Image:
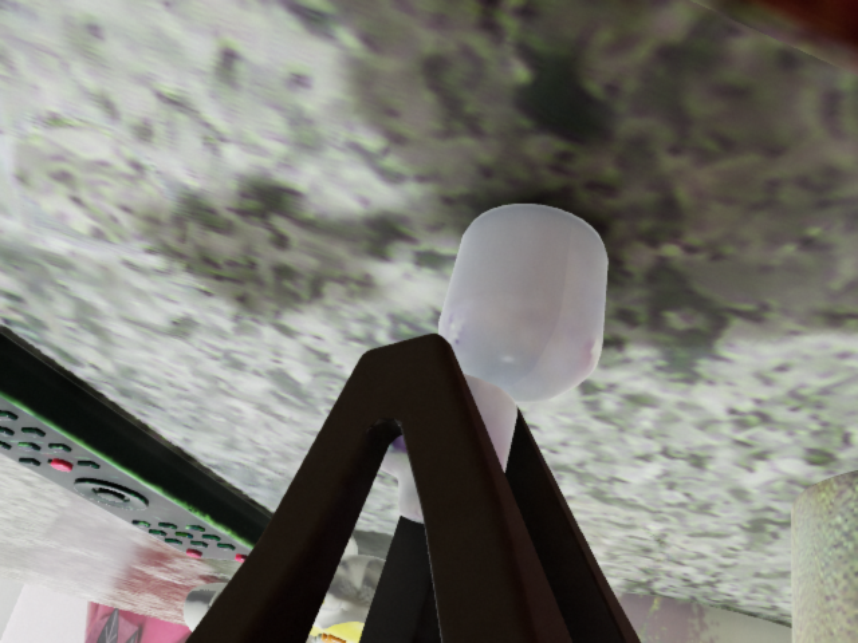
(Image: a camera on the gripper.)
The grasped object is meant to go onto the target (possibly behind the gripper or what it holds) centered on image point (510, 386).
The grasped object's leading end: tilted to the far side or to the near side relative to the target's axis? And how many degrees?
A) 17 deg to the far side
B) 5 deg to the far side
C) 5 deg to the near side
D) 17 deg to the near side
C

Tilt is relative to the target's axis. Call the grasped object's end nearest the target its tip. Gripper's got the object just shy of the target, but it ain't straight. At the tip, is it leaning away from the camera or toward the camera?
Toward

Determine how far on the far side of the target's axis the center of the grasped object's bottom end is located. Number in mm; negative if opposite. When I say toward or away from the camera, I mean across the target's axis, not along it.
-9.3

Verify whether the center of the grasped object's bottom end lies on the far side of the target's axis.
no

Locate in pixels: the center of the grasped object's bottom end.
(449, 393)

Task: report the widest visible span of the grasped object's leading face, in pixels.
140 px

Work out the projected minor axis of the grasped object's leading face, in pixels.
47 px

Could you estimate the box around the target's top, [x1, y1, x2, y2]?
[463, 362, 558, 407]

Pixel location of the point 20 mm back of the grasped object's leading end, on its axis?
(424, 513)

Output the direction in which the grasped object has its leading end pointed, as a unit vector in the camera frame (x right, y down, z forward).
[0.20, -0.89, 0.41]

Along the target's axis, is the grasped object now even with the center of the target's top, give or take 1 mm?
no

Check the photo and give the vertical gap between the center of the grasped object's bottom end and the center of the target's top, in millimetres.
7.9 mm

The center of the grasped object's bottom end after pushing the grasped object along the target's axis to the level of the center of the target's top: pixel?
(458, 351)

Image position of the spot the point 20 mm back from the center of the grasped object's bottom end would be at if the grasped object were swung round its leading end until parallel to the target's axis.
(424, 510)

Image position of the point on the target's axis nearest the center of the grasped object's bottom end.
(503, 427)
